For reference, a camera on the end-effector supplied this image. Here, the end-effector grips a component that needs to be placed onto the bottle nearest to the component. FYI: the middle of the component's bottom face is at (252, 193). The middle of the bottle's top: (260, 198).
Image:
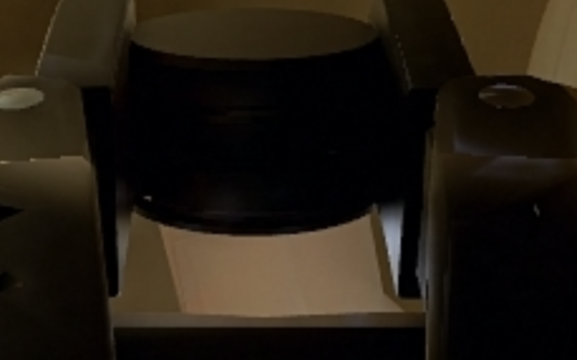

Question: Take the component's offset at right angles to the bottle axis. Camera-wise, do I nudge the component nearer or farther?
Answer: farther

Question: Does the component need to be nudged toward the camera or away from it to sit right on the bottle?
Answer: Away from it

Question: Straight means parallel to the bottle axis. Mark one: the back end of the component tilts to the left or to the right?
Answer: right

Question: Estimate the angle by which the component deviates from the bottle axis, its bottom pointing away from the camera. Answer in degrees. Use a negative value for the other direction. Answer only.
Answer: -7.4
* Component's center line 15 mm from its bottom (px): (252, 65)
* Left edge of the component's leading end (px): (122, 195)
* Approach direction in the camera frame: [0.20, 0.89, 0.40]
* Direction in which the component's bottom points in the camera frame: [0.01, 0.96, 0.27]
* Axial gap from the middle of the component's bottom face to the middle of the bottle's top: 4.2 mm
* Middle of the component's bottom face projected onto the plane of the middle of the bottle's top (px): (259, 224)
